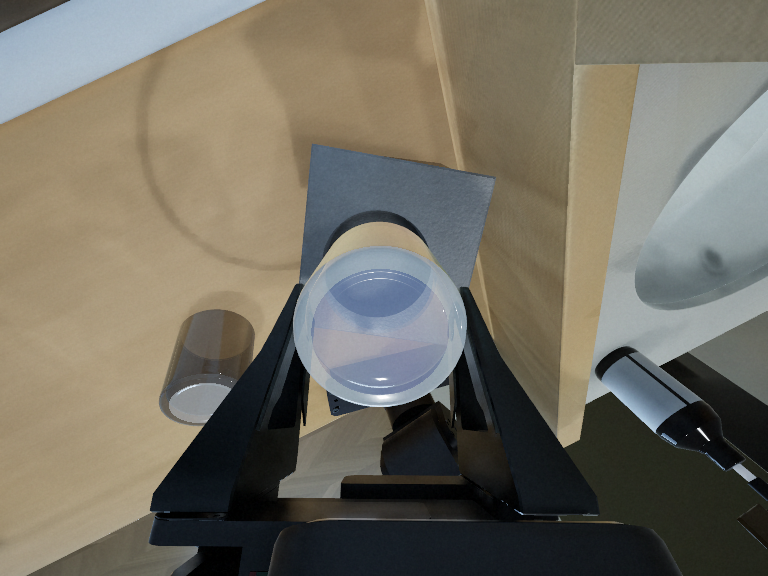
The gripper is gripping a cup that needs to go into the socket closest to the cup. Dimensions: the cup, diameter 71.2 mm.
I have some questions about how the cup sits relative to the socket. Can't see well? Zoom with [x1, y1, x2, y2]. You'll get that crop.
[280, 170, 460, 350]
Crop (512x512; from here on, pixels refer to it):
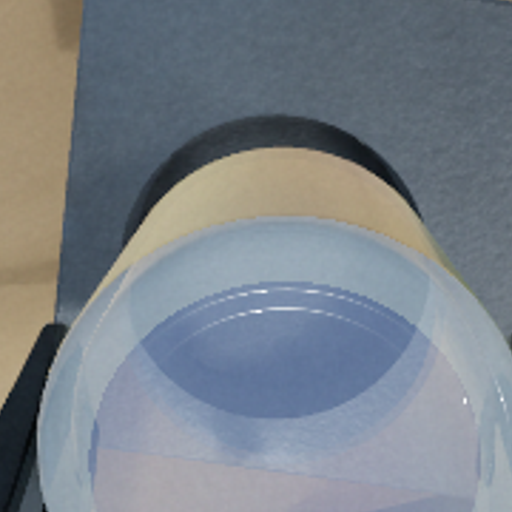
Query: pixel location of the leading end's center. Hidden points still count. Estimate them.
(282, 313)
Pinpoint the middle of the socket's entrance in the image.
(275, 274)
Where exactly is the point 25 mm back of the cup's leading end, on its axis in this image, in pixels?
(283, 347)
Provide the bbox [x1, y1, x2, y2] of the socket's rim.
[120, 115, 429, 418]
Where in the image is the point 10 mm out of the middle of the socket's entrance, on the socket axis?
(276, 283)
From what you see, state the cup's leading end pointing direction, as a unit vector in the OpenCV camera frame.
[-0.02, -0.28, 0.96]
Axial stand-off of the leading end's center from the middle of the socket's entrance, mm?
Can't tell exactly when looking along the axis: roughly 7 to 29 mm. A side view would help.
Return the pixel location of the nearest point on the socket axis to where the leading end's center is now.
(276, 299)
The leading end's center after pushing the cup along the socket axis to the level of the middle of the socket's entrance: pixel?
(281, 287)
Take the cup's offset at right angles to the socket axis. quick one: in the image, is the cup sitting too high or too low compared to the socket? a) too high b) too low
b
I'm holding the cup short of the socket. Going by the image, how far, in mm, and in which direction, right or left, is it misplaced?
1.3 mm, right
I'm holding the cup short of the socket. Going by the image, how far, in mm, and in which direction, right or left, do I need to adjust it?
1.3 mm, left
